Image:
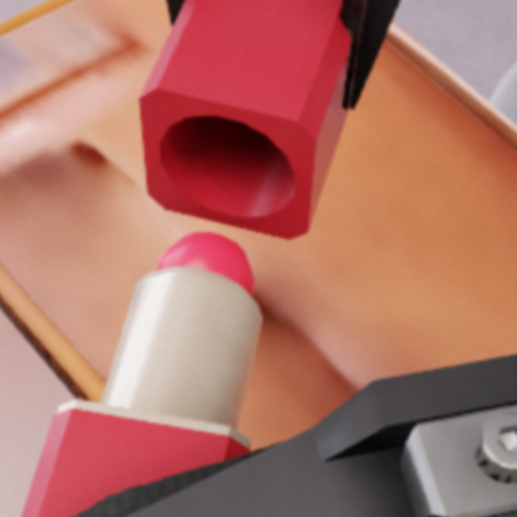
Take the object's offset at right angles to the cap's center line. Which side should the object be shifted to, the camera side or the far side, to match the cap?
The camera side, 9.1 mm.

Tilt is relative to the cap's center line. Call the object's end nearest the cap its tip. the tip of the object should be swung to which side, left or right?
right

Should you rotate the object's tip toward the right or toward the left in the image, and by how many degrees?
Toward the right, 5°

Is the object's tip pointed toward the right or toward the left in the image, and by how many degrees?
Toward the left, 5°
